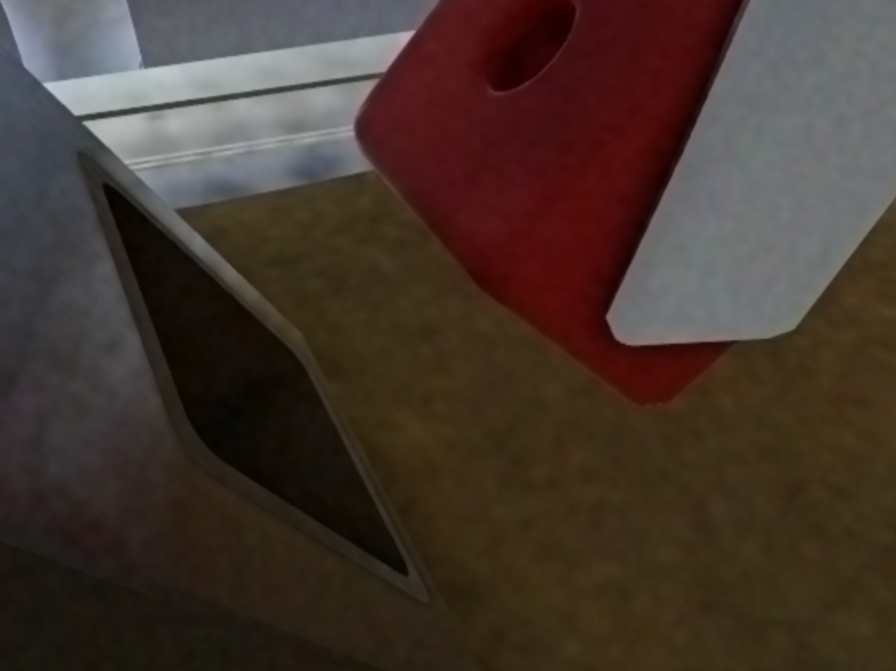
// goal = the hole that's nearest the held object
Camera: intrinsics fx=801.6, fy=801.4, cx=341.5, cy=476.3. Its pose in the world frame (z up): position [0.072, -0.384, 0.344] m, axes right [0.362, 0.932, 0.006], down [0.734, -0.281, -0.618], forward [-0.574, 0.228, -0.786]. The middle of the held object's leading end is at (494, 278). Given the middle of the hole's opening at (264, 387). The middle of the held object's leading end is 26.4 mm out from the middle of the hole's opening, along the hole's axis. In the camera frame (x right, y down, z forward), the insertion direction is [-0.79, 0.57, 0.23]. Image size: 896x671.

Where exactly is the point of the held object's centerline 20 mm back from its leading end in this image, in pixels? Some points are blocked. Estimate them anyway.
(639, 119)
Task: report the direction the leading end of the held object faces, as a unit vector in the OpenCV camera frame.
[-0.63, 0.68, 0.37]
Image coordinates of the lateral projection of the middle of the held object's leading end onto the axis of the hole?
(466, 232)
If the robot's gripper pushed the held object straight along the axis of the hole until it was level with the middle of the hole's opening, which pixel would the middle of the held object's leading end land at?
(301, 422)
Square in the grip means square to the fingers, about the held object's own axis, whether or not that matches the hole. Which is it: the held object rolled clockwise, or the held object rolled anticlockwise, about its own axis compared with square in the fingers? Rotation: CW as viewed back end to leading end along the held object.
Anticlockwise
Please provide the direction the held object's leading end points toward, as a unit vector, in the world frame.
[0.06, -0.70, -0.71]
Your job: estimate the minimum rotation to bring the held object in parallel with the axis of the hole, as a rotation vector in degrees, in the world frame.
[-14, 2, -3]
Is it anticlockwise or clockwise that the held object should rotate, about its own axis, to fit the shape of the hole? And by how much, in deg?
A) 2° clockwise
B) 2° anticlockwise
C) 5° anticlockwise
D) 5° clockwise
C
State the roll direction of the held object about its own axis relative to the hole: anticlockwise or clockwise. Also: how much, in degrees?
5° clockwise
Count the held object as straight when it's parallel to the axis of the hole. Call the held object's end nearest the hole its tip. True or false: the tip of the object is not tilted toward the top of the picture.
True
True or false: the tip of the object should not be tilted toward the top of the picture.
False
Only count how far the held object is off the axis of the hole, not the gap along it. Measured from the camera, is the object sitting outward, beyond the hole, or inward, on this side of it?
Outward
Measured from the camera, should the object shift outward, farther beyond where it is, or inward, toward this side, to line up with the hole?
Inward
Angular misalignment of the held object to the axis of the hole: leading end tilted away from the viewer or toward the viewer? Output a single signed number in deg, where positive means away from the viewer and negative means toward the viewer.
+8
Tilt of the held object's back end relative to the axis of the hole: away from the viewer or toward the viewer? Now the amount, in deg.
8° toward
